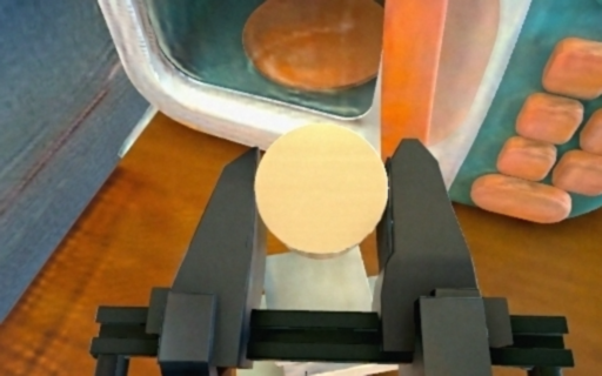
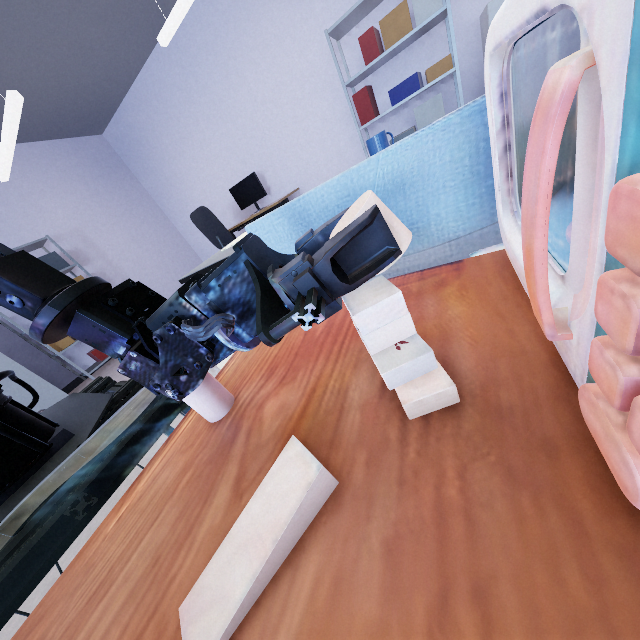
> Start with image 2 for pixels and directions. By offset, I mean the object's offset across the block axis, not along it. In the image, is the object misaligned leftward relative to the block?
No
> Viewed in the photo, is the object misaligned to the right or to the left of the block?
Right
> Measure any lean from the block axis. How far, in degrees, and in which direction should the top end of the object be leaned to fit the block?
23° to the right
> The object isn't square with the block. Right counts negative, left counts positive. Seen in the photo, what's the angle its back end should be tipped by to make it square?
-23°
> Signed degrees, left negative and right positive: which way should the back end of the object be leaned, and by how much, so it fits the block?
+23°
